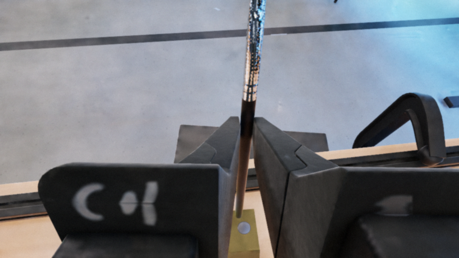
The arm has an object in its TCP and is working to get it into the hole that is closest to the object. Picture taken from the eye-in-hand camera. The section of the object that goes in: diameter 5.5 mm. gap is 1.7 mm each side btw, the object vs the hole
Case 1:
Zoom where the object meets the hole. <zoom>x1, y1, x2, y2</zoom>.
<zoom>170, 158, 270, 258</zoom>
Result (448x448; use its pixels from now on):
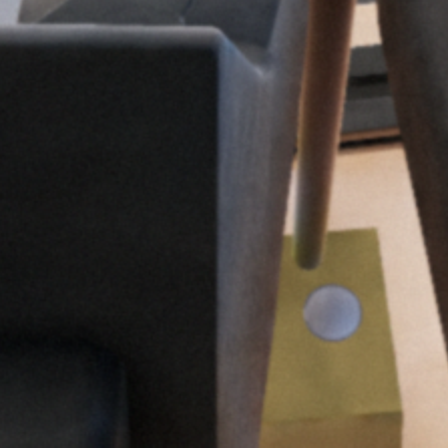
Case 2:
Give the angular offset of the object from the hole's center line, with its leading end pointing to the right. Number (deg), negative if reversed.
-4
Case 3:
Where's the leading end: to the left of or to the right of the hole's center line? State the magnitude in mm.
left, 3.6 mm
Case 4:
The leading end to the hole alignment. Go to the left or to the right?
right
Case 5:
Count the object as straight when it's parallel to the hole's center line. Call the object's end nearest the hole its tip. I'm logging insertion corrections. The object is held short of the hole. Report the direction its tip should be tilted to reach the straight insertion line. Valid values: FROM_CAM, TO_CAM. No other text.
TO_CAM
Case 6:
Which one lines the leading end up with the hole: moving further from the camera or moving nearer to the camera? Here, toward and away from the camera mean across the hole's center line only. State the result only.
nearer
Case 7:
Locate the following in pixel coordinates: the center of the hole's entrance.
(332, 312)
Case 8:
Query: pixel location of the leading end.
(307, 258)
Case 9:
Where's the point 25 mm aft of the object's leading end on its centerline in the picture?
(314, 177)
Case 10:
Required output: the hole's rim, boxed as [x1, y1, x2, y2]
[305, 286, 359, 339]
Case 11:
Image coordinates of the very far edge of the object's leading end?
(306, 244)
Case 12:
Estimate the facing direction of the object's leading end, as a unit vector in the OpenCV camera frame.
[-0.02, 0.72, 0.70]
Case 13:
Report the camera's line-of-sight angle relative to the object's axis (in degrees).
26°
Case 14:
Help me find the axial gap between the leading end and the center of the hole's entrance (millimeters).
12.6 mm
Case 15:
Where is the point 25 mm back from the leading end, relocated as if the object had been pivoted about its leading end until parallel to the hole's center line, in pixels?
(301, 173)
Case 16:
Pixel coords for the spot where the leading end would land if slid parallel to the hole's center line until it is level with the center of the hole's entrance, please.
(310, 296)
